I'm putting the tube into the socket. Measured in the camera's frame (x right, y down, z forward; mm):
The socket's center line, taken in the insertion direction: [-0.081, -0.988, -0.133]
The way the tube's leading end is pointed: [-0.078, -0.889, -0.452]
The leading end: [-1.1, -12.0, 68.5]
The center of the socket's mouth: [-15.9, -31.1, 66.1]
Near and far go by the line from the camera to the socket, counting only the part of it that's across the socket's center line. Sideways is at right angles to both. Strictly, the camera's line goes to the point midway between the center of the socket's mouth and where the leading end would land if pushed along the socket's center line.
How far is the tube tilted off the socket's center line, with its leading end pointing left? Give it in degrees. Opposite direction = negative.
2
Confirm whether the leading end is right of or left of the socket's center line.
right
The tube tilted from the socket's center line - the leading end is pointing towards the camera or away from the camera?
towards
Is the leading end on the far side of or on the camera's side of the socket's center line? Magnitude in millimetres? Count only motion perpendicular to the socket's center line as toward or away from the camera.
camera's side, 1.6 mm
